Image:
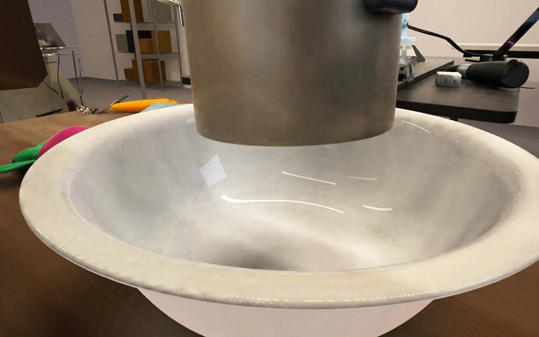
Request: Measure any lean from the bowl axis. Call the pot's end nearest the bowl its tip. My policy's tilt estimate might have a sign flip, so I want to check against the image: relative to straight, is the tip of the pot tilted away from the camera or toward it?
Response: The tip is tilted toward the camera.

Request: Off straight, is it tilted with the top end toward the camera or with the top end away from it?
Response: Top away

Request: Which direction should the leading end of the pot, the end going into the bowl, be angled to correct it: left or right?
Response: left

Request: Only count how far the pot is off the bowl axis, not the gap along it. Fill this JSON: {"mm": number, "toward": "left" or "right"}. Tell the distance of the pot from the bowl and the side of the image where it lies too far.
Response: {"mm": 4, "toward": "right"}

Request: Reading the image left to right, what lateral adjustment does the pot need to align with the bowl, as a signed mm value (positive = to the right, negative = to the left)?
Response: -4 mm

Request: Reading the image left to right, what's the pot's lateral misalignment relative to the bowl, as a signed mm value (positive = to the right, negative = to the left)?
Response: +4 mm
